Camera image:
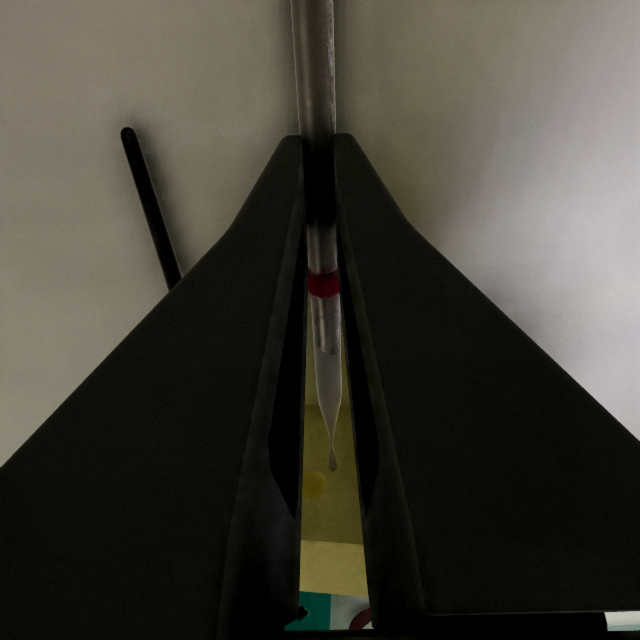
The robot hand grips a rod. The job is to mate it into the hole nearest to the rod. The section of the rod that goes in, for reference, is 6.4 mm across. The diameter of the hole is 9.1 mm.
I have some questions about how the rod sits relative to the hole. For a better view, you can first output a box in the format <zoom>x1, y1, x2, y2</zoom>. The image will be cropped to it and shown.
<zoom>270, 380, 410, 520</zoom>
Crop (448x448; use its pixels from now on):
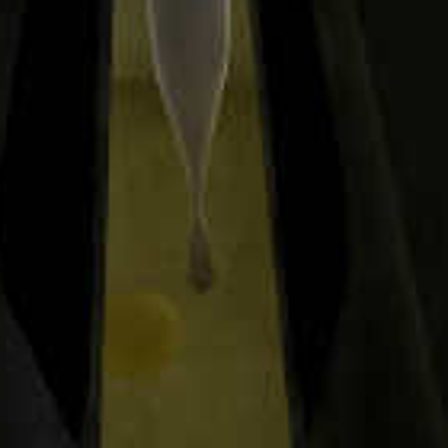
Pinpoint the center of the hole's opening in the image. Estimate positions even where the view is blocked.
(134, 332)
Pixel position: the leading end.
(201, 291)
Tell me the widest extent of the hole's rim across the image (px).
98
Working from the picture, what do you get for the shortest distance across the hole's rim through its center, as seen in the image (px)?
91
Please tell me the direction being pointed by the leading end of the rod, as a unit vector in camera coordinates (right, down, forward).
[0.04, 0.77, 0.64]
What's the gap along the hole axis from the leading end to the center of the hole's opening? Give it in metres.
0.002 m
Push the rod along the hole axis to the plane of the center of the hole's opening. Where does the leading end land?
(201, 302)
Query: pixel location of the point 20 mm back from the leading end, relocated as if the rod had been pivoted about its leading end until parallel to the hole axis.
(198, 179)
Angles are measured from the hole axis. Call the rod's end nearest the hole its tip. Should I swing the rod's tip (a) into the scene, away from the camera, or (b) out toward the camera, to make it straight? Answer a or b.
a
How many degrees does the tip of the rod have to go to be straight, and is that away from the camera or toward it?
7°, away from the camera
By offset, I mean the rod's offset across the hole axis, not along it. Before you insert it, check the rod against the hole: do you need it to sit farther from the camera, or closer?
Closer
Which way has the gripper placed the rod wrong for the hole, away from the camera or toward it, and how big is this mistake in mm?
Away from the camera, 3 mm.
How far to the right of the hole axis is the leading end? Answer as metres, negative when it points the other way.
0.006
